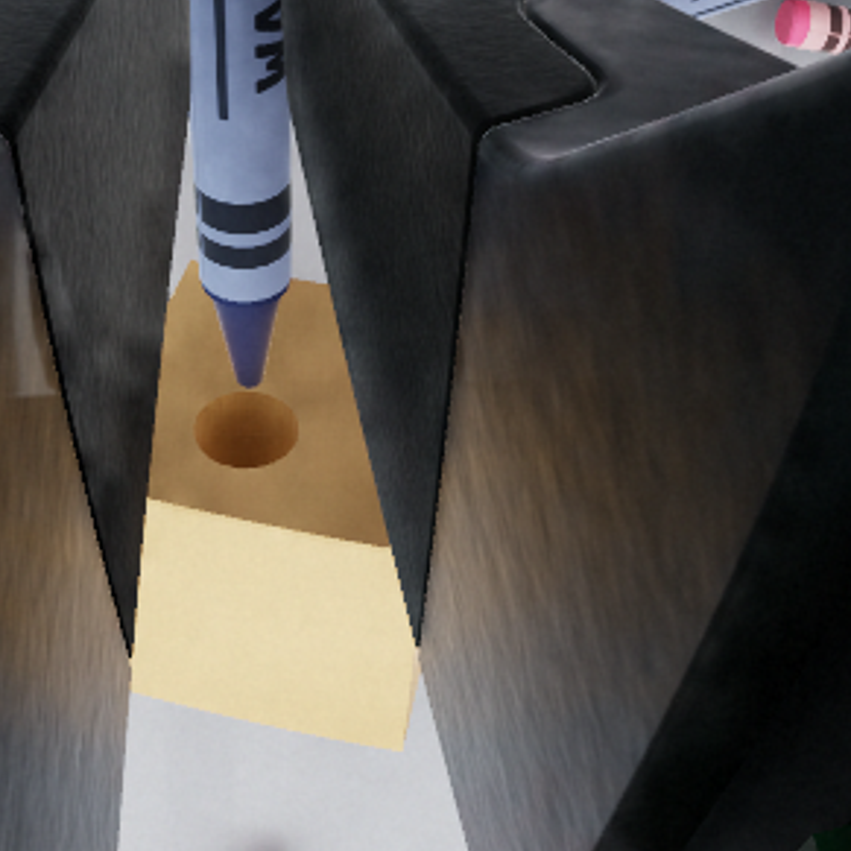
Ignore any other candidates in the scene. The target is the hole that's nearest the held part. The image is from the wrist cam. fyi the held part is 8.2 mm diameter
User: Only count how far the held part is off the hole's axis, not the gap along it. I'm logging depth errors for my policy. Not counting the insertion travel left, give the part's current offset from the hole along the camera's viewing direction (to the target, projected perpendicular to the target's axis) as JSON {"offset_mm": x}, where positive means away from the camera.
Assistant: {"offset_mm": 2}

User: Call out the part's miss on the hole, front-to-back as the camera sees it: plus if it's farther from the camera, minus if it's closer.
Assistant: +2 mm

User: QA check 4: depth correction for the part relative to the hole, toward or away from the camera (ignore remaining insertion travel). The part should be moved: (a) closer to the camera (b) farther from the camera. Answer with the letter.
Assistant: a
